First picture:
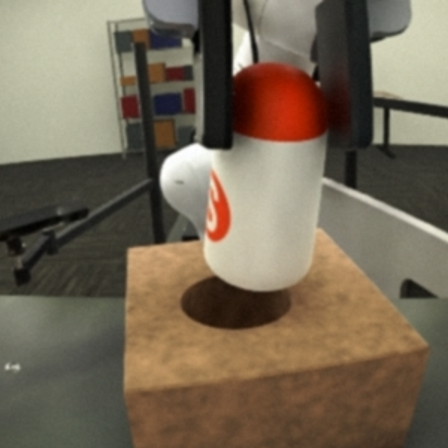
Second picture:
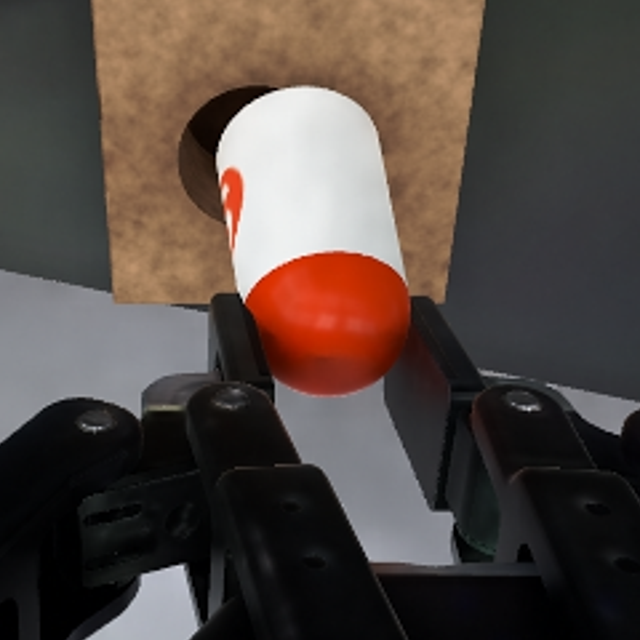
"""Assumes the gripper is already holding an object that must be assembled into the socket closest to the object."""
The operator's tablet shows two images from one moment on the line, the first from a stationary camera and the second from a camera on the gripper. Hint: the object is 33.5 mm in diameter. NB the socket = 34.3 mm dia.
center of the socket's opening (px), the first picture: (236, 298)
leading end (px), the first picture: (257, 258)
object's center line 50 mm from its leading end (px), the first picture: (273, 105)
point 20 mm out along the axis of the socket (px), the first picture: (234, 237)
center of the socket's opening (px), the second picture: (254, 160)
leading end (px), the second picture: (295, 148)
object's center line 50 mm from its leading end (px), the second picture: (328, 326)
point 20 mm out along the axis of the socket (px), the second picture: (257, 199)
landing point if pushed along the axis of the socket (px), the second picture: (292, 131)
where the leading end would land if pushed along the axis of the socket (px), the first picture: (257, 285)

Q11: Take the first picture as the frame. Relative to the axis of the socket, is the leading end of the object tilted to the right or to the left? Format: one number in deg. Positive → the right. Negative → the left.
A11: -6.0

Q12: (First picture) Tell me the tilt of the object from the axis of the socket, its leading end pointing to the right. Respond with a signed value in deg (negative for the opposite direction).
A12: -6.0

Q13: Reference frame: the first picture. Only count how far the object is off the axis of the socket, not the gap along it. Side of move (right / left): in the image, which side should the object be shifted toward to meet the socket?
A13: Left

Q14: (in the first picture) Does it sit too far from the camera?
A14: Yes.

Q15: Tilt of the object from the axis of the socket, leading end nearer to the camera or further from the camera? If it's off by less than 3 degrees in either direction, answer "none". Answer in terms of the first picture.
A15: further

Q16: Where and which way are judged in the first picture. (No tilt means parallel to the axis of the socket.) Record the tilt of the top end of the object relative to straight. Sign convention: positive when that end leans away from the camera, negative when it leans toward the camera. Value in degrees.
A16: -14.1°
